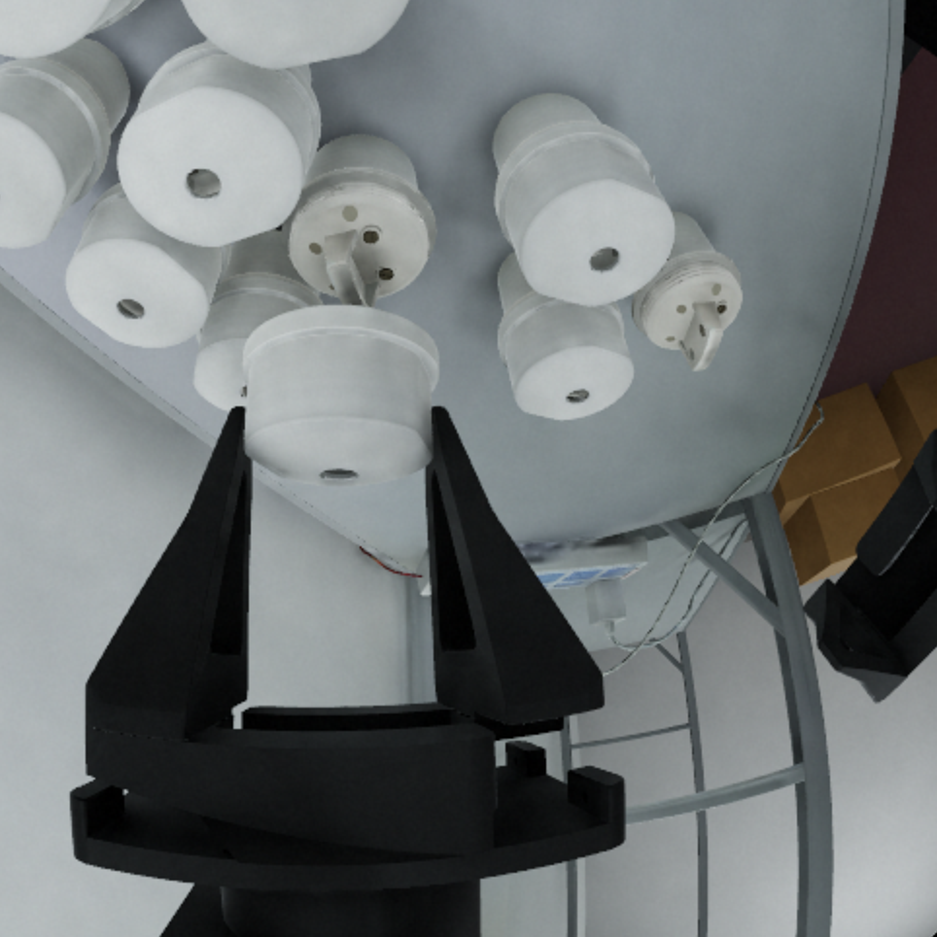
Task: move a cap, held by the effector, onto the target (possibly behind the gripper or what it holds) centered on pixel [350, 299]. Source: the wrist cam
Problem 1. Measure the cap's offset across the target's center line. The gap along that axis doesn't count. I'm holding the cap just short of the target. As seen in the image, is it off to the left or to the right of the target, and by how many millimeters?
To the left, 2.1 mm

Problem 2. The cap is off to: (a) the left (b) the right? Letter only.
a

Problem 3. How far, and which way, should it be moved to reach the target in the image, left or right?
2.1 mm right

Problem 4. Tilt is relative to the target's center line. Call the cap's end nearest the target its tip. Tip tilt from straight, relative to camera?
9° toward the camera.

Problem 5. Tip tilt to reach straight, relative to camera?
9° away from the camera.

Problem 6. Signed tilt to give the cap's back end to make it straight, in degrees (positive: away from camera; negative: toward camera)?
-9°

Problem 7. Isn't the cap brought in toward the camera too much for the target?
No

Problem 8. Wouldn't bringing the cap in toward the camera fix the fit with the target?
Yes
